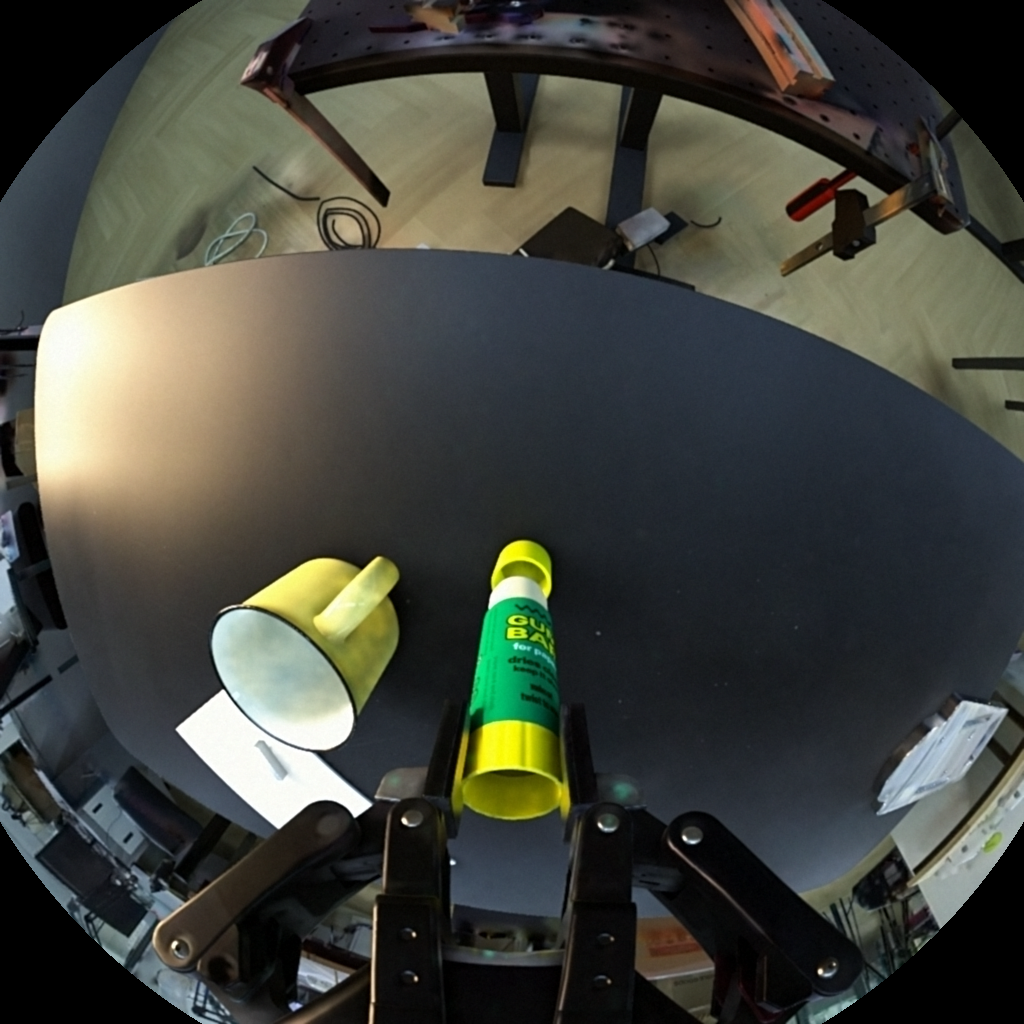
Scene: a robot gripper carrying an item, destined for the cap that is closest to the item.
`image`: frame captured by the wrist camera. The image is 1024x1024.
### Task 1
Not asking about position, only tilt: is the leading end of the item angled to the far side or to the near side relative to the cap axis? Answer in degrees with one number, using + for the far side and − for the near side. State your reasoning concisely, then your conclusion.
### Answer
If it were straight, the item would be seen about 27° from end-on
It's seen about 31° from end-on
Its back end leans 31 - 27 = 4° to the far side, so its leading end points to the near side
So: -4

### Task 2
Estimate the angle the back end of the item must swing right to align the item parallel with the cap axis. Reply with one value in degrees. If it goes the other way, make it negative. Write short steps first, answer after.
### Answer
Leading end at x=518, y=598
50 mm back along its center line: x=516, y=663
If it were straight, that would be at x=507, y=655
The difference has a component of 10.2 px right
At about 2.62 px/mm, that's 10.2 / 2.62 = 3.9 mm
Its back end leans asin(3.9 / 50) = 4° that way, so its leading end points left
So: -4

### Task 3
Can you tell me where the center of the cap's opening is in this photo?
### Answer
x=521, y=584

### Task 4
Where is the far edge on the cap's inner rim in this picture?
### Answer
x=516, y=608

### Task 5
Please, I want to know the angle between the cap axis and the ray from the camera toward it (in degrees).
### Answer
25°

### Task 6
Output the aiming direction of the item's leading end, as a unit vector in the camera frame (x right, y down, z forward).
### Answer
[0.03, -0.32, 0.95]

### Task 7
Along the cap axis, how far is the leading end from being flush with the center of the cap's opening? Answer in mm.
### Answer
12.5 mm

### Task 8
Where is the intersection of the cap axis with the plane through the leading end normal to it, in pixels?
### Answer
x=519, y=595

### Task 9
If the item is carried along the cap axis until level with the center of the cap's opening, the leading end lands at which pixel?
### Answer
x=520, y=587

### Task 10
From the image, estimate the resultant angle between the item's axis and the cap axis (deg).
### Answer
6°
